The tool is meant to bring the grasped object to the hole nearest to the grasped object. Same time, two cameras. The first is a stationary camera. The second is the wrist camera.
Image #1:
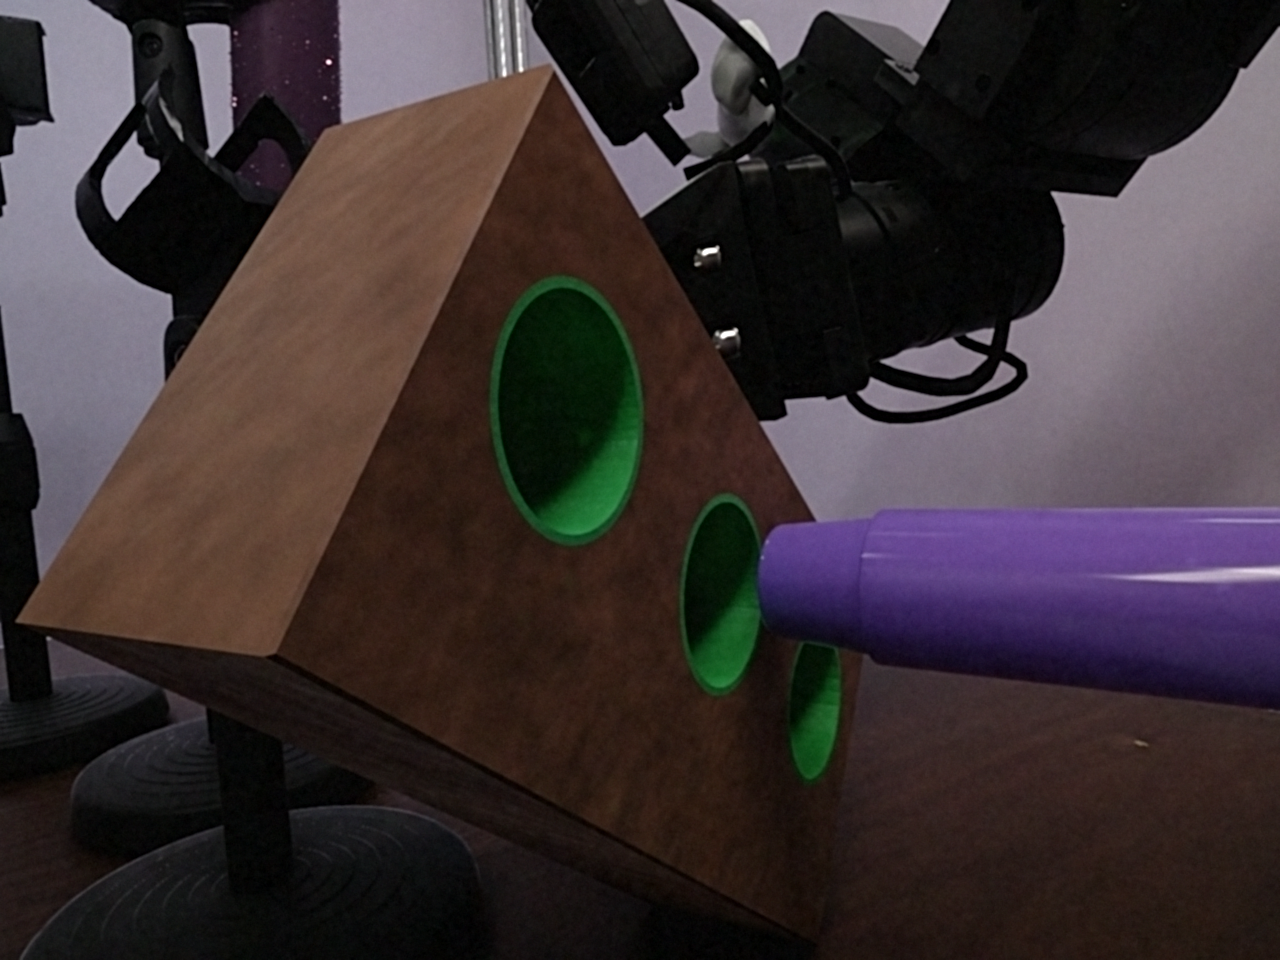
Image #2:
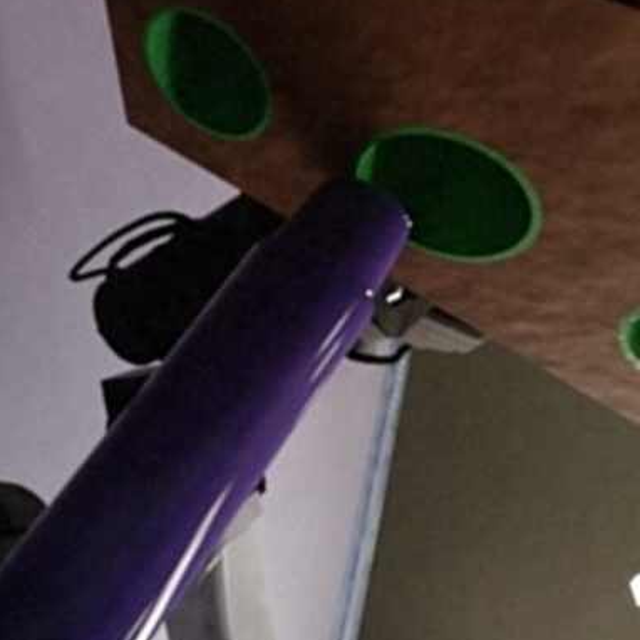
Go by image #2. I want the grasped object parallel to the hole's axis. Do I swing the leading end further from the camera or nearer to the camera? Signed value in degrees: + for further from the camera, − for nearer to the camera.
-1
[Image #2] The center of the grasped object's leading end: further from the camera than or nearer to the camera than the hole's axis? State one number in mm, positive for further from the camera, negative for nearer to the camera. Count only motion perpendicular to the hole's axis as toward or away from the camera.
9.7
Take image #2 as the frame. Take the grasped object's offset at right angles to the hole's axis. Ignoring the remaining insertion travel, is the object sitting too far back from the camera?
Yes.
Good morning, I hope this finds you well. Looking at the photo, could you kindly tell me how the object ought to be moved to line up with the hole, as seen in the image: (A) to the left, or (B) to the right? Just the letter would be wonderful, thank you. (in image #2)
B
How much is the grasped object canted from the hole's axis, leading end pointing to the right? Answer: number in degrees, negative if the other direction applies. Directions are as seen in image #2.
-1
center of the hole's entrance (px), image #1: (726, 593)
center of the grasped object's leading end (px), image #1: (777, 580)
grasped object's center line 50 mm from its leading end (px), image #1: (1027, 594)
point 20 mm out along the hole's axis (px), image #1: (821, 599)
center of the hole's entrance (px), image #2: (435, 200)
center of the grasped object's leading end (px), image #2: (362, 210)
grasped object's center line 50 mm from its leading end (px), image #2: (244, 370)
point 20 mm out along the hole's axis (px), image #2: (385, 266)
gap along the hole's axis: 5.1 mm
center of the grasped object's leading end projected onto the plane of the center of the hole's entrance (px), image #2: (373, 195)
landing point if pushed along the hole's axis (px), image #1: (755, 579)
